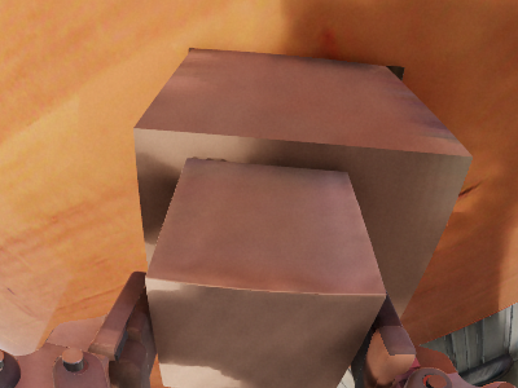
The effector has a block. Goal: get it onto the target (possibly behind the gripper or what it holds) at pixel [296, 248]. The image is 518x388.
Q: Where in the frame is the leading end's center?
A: [259, 227]
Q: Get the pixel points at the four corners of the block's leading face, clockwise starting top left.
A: [186, 157], [347, 171], [317, 281], [187, 270]
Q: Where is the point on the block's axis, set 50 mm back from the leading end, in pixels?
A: [257, 331]
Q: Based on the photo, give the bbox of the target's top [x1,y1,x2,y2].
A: [132, 127, 474, 318]
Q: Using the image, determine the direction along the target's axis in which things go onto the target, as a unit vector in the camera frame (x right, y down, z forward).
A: [0.05, -0.47, 0.88]
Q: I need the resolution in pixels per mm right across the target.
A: 2.4
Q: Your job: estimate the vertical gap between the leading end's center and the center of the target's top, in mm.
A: 1.0 mm
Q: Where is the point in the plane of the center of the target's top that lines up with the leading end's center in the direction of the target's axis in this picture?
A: [260, 226]
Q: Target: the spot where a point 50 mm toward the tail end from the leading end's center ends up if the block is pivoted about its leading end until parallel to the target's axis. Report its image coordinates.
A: [257, 331]
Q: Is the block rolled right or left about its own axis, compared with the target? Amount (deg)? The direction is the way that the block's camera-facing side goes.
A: Right, 1°
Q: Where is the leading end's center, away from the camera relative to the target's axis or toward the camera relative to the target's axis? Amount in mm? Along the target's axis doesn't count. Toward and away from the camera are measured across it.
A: Toward, 13.2 mm
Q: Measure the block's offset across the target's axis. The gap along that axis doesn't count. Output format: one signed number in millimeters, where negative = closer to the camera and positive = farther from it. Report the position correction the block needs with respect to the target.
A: 13.2
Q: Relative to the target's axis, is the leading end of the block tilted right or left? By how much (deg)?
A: 0°
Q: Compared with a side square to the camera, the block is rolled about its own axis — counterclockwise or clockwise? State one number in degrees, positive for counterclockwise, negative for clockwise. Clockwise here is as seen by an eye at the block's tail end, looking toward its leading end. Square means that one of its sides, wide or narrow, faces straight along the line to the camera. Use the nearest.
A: -5
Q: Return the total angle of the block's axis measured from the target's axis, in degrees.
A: 0°
